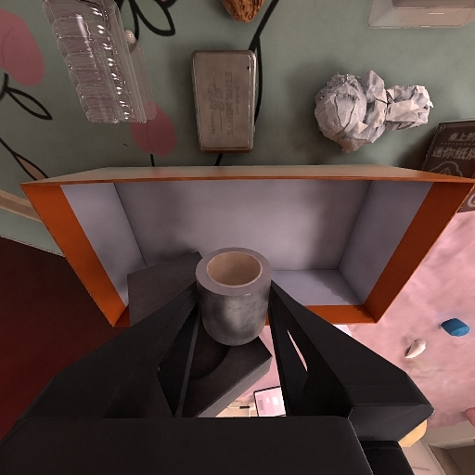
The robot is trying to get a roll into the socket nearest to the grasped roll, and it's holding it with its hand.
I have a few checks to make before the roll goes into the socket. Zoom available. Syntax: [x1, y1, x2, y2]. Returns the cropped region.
[130, 200, 370, 440]
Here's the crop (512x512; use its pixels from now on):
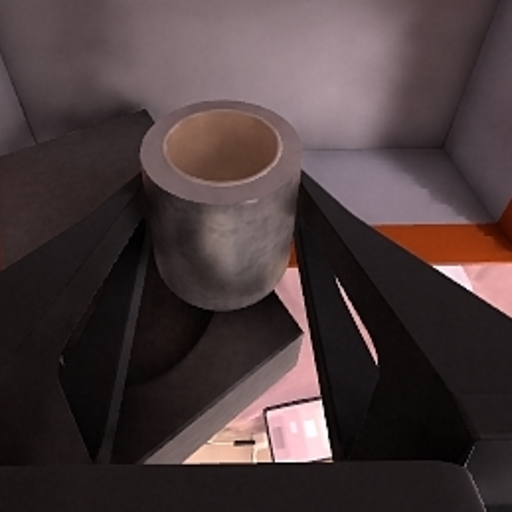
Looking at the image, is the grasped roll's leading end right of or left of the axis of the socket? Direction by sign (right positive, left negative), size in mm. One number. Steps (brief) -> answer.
Leading end at (222, 241), socket at (137, 284)
Gap along the axis ≈ 3.1 mm
Pushed straight in, it lands at (222, 247)
Its miss has a component of 89.2 px right
Scale that way ≈ 3.09 px/mm
Offset = 89.2 / 3.09 = 28.9 mm
Answer: 28.9
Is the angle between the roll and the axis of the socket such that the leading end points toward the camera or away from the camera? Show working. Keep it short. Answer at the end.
If it were straight, the roll would be seen about 34° from end-on
It's seen about 37° from end-on
Its rear end leans 37 - 34 = 3° away from the camera, so its leading end points toward the camera
Answer: Toward
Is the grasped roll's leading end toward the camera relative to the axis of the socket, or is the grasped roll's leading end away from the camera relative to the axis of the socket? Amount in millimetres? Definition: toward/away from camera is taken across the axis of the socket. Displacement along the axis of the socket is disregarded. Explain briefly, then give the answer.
Leading end at (222, 241), socket at (137, 284)
Gap along the axis ≈ 3.1 mm
Pushed straight in, it lands at (222, 247)
Its miss has a component of 17.8 px away from the camera
Scale that way ≈ 2.89 px/mm
Offset = 17.8 / 2.89 = 6.2 mm
Answer: Away, 6.2 mm
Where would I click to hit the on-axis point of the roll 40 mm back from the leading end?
(221, 149)
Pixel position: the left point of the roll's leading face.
(154, 255)
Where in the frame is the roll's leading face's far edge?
(210, 192)
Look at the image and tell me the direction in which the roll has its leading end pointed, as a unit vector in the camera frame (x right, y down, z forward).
[0.00, 0.88, 0.47]
